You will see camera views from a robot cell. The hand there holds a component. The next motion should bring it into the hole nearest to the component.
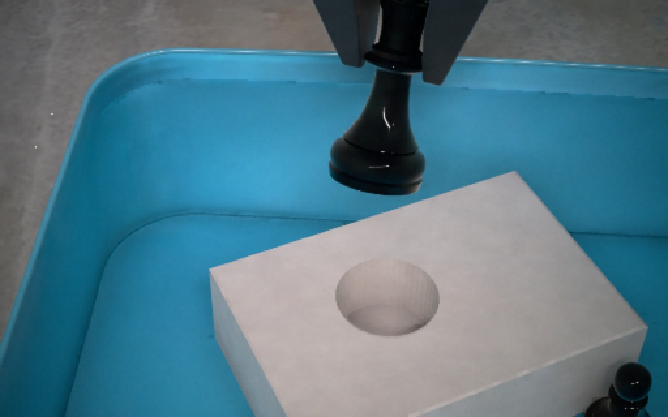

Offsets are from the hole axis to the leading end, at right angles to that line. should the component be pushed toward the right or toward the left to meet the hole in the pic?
toward the right
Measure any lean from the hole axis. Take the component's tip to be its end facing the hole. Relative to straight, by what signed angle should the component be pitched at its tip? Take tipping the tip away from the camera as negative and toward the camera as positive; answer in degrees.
-26°
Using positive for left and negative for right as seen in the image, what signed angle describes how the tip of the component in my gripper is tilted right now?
7°
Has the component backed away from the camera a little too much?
No
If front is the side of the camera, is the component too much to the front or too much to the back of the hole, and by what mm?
Too much to the front, 1.5 mm.
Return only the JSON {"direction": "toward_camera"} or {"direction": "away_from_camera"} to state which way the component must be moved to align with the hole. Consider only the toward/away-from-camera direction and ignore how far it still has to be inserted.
{"direction": "away_from_camera"}
